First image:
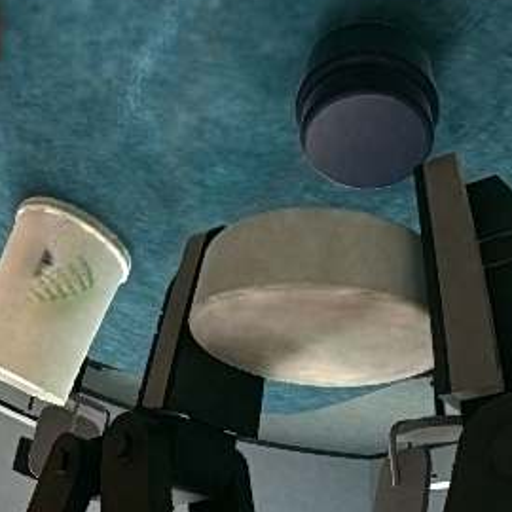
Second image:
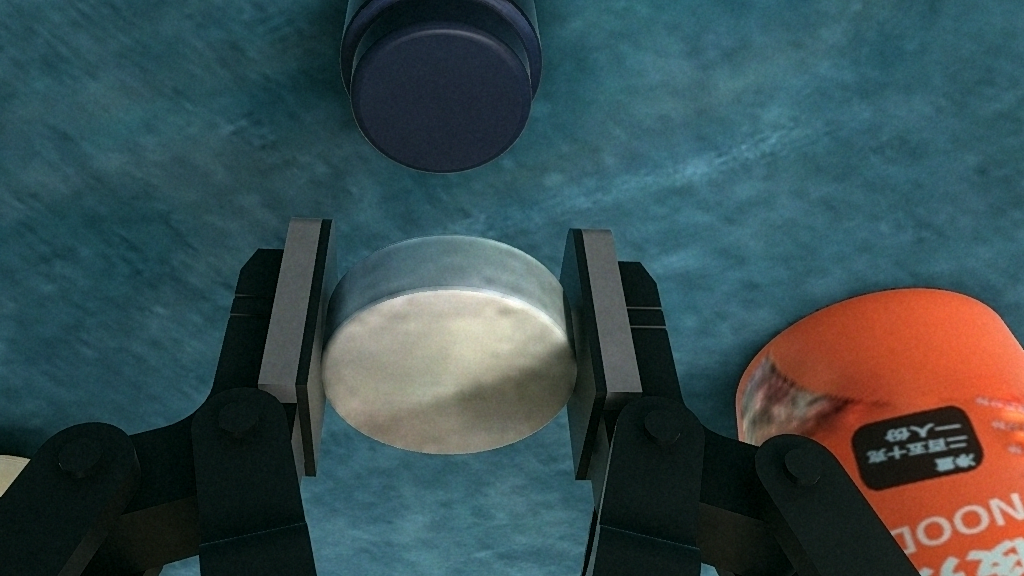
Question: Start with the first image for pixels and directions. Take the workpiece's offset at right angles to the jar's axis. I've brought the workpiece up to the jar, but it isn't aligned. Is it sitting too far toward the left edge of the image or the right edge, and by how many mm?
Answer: The left edge, 7 mm

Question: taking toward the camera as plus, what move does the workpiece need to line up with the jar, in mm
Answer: -9 mm

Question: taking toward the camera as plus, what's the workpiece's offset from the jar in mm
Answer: +9 mm

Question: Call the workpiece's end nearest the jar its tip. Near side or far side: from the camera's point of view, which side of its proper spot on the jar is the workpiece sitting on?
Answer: Near side
